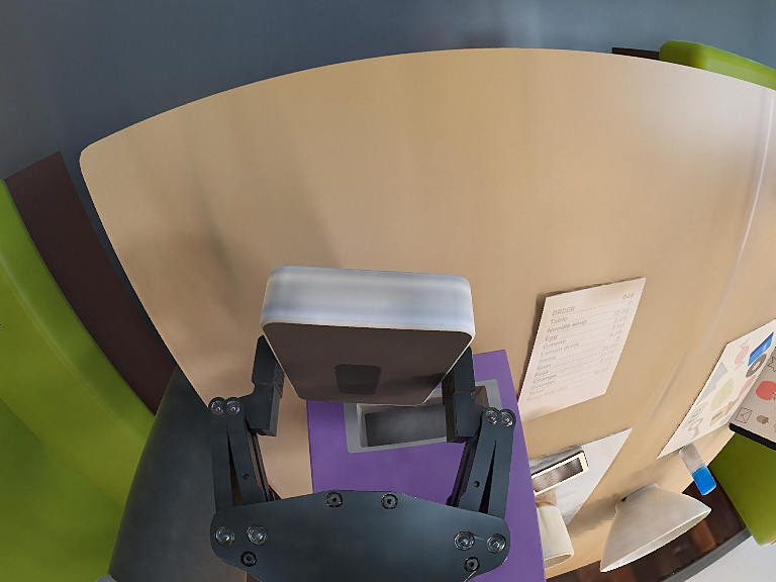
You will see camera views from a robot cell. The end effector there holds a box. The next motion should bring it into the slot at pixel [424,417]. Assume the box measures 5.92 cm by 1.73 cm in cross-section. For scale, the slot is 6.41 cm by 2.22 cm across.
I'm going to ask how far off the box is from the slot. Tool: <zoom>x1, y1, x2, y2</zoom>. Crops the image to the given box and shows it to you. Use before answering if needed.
<zoom>130, 90, 540, 500</zoom>
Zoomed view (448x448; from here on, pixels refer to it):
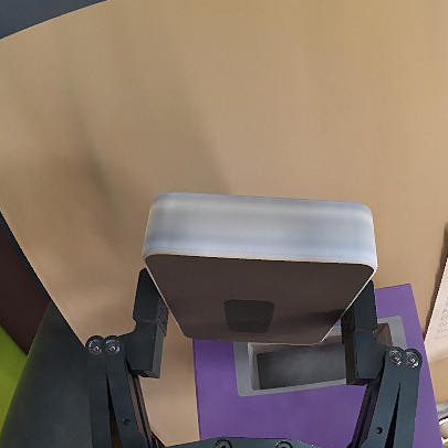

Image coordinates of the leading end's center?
(253, 323)

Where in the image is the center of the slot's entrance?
(322, 357)

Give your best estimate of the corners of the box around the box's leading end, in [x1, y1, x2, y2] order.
[190, 301, 314, 344]

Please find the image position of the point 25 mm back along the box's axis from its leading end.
(254, 306)

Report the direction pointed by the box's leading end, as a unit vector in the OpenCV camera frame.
[-0.09, 0.50, 0.86]

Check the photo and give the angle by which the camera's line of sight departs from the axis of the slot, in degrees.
8

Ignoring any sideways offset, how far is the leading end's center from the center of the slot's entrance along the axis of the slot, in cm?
Can't tell exactly when looking along the axis: roughly 0.00 to 0.90 cm. A side view would settle it.

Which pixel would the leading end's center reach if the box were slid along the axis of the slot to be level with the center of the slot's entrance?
(254, 326)

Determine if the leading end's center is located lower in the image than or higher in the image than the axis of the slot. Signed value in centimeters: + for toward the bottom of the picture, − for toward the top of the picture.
-1.44

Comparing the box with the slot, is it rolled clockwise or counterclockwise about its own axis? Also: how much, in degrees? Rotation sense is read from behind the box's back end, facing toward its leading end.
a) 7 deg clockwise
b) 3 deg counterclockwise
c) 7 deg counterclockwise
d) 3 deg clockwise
a

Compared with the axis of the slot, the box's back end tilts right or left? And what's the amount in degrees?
8 deg right

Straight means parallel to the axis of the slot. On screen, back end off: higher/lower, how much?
Higher, 3°

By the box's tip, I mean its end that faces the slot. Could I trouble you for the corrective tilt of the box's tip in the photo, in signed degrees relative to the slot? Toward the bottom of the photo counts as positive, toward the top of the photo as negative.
-3°

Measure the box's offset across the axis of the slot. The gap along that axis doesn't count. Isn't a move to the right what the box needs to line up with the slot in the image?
Yes

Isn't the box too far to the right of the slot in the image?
No
